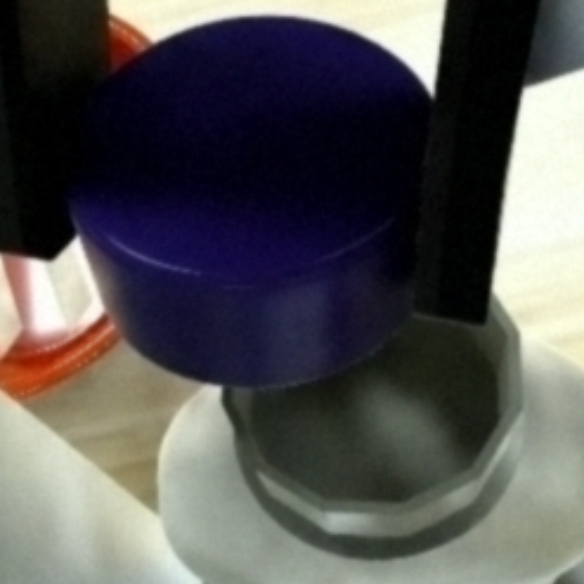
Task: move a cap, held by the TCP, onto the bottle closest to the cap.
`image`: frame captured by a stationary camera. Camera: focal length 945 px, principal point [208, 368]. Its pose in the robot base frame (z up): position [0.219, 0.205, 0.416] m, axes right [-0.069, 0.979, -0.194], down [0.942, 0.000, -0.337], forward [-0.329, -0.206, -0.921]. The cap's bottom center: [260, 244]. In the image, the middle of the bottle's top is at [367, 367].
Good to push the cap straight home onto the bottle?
Not yet. Swing the cap's top 6 degrees to the left and 12 degrees toward the viewer, pivoting on its bottom. Move the cap 9.2 mm to the right and 15.6 mm toward the viewer. Then slide it straight on.

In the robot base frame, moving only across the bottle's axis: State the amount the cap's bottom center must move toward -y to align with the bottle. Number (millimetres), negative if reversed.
-12.6

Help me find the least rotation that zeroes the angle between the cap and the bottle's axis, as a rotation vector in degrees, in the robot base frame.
[3, 13, 0]

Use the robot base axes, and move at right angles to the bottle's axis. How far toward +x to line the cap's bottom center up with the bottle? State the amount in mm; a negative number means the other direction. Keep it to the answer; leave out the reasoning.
13.0

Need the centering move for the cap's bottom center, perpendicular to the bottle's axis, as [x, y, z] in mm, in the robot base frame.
[13.0, 12.6, 0.0]

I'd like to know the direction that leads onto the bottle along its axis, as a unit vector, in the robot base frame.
[0.00, 0.00, -1.00]
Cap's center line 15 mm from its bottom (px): [249, 152]
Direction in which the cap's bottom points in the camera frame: [0.13, 0.55, 0.83]
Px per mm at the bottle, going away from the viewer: 7.8
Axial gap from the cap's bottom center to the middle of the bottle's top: 7.7 mm
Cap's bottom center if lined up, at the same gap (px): [364, 344]
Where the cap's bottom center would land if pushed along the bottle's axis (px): [269, 271]
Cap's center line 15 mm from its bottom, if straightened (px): [240, 178]
